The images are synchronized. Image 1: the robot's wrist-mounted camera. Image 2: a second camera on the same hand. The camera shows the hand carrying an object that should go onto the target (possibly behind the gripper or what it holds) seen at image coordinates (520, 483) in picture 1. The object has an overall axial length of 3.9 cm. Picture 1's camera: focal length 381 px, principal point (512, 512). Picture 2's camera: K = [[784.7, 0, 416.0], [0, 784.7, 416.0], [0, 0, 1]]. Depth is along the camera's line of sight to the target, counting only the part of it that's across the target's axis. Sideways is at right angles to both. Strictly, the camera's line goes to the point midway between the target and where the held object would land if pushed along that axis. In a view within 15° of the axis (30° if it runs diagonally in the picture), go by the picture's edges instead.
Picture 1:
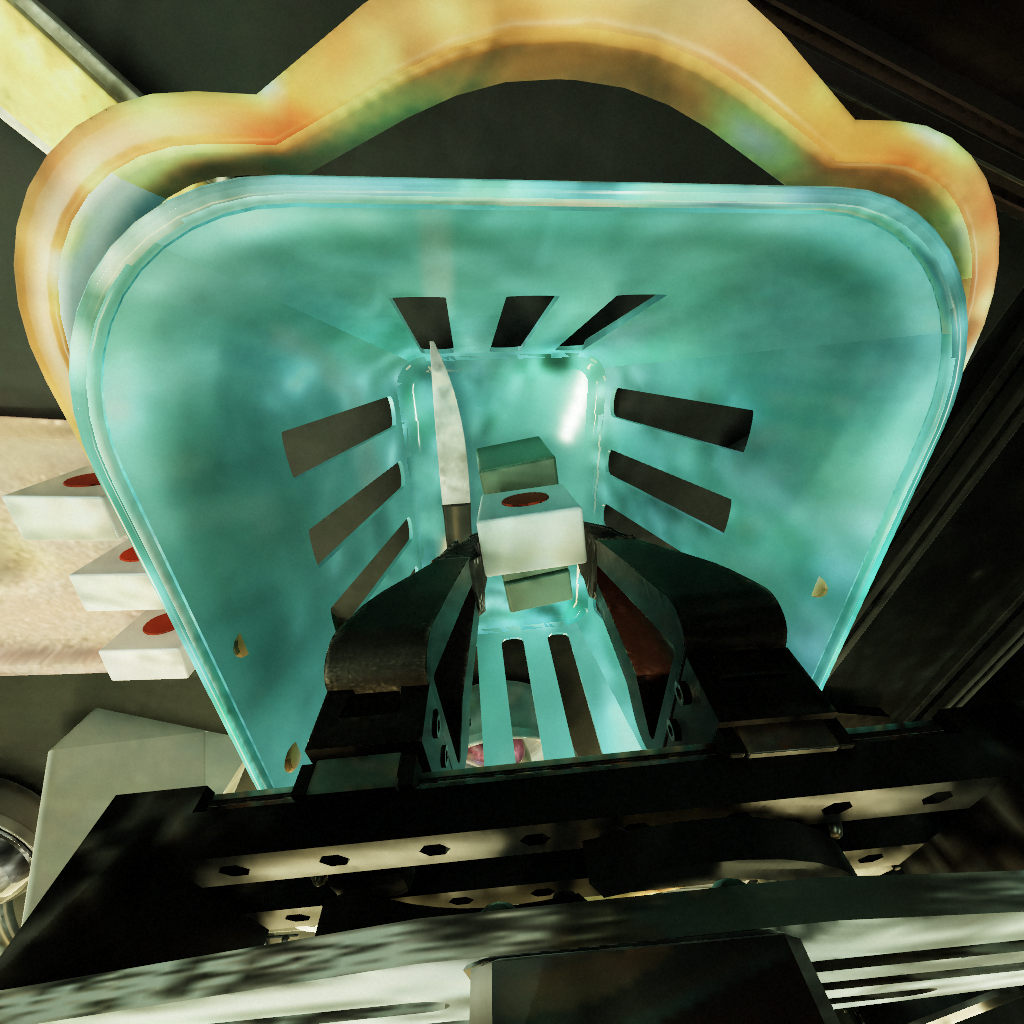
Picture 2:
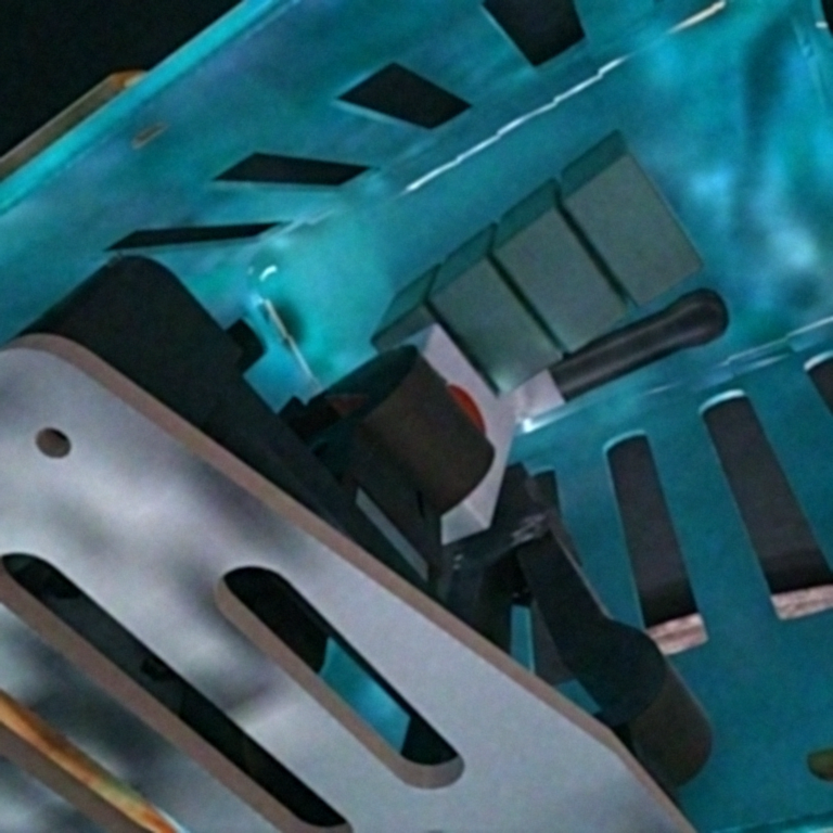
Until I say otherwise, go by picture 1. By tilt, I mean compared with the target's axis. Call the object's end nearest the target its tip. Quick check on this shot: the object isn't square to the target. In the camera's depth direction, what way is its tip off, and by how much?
Away from the camera, 10.6°
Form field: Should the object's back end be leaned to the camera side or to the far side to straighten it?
The back end should be leaned 10.6° to the far side.
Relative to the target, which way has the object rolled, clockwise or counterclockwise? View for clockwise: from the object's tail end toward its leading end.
Clockwise
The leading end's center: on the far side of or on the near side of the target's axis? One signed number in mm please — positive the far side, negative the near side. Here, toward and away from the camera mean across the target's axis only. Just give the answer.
6.0
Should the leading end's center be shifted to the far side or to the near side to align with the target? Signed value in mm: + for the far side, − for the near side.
-6.0
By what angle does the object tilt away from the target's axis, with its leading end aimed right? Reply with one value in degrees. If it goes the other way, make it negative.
1.6
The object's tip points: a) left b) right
b
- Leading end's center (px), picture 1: (525, 511)
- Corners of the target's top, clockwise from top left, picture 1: (478, 471), (555, 455), (560, 495), (487, 510)
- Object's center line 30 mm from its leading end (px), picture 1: (530, 534)
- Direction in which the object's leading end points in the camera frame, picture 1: [-0.03, -0.27, 0.96]
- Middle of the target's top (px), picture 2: (433, 371)
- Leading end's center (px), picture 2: (447, 389)
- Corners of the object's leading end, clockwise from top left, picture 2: (376, 355), (437, 320), (517, 423), (456, 450)
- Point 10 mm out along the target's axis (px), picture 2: (428, 386)
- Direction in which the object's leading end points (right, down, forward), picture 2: [0.25, -0.59, 0.77]
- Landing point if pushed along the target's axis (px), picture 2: (454, 363)
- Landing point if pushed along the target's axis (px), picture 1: (519, 496)
